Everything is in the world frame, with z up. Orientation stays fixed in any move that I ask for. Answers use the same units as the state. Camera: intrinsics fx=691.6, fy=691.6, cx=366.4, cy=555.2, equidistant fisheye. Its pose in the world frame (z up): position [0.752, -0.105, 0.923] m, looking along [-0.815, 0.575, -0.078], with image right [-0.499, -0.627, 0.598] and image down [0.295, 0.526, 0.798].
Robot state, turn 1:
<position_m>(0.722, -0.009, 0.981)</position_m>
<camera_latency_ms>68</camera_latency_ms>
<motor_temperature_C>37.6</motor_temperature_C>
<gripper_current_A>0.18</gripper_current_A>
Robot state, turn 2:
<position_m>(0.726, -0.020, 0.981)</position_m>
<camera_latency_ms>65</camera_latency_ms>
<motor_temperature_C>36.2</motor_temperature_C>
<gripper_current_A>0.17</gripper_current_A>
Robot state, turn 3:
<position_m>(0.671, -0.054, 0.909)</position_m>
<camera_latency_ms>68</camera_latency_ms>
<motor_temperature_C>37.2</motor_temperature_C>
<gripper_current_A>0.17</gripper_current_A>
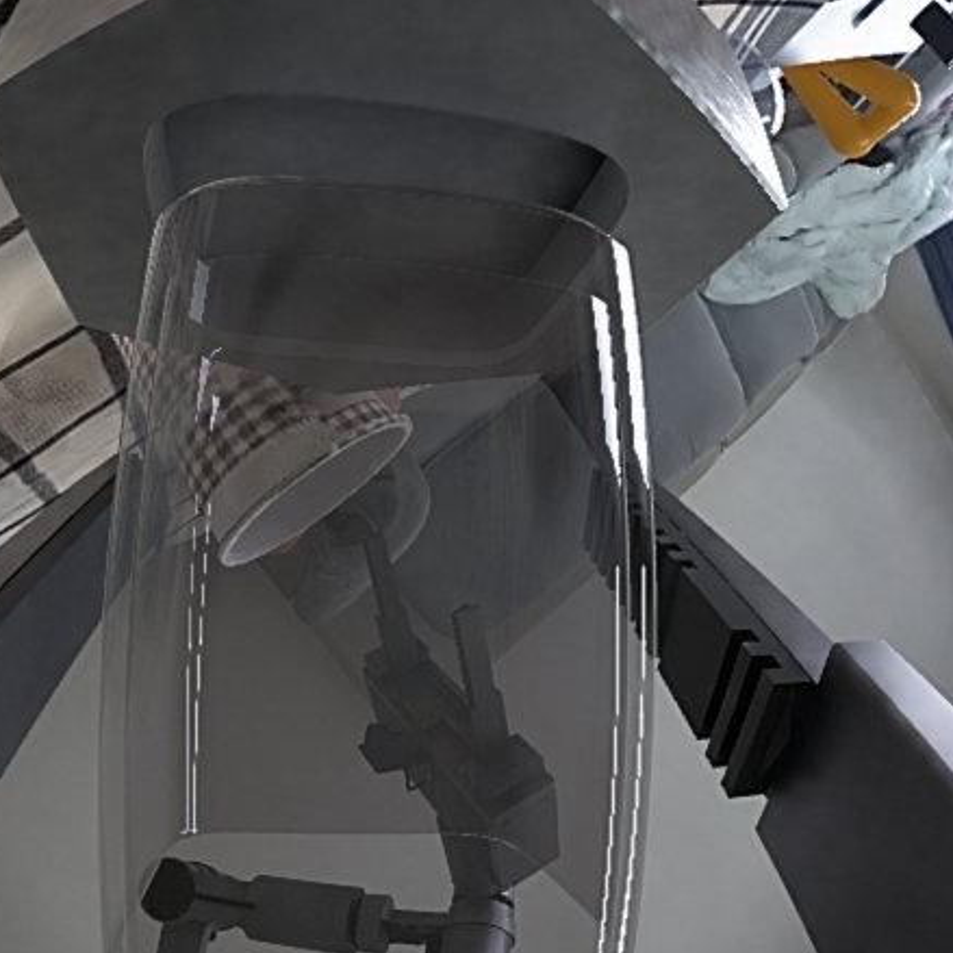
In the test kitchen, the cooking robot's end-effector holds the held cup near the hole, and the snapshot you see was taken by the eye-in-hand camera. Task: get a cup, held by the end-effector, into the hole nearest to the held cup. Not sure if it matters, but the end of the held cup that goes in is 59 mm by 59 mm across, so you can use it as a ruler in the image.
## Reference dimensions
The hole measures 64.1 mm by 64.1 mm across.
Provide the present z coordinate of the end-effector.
0.909
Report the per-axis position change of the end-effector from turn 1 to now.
(-0.051, -0.045, -0.072)
